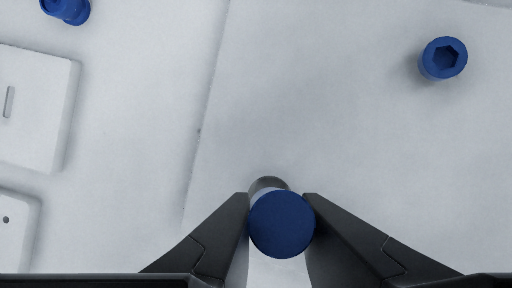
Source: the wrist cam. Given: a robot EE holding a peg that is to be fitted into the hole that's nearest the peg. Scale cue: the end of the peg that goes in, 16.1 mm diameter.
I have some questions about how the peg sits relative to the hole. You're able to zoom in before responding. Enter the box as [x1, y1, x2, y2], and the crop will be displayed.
[200, 148, 340, 288]
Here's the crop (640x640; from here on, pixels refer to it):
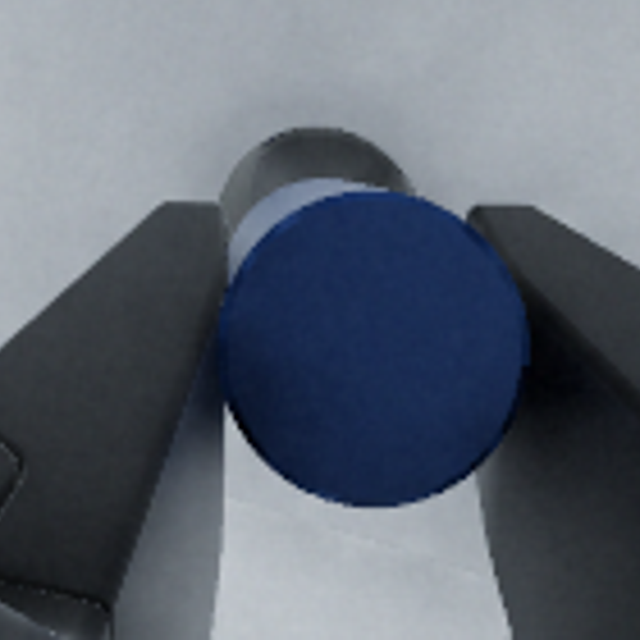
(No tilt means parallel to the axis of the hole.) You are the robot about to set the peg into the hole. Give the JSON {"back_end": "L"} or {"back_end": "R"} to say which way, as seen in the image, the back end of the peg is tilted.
{"back_end": "R"}
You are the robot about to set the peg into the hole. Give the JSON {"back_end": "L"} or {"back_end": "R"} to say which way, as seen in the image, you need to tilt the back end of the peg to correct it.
{"back_end": "L"}
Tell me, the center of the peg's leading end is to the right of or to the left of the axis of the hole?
Right
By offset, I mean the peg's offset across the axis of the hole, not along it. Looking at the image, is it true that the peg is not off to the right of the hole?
No
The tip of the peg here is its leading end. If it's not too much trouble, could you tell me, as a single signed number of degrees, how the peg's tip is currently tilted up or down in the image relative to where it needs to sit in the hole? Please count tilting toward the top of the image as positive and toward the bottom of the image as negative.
-8.4°
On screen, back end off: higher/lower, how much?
Higher, 8.4°
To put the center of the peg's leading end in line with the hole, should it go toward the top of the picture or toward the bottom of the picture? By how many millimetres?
Up, 3.2 mm
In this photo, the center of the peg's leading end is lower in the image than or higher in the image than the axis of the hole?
Lower
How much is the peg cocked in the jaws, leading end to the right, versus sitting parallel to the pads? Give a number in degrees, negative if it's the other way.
+1.7
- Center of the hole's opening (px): [317, 230]
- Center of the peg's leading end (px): [324, 280]
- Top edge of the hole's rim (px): [317, 127]
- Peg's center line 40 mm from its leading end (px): [358, 327]
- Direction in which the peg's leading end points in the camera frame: [-0.01, 0.10, 0.99]
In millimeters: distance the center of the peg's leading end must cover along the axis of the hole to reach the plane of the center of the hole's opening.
Can't tell exactly when looking along the axis: roughly 0 to 10 mm. A side view would settle it.
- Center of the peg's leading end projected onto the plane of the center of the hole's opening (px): [332, 270]
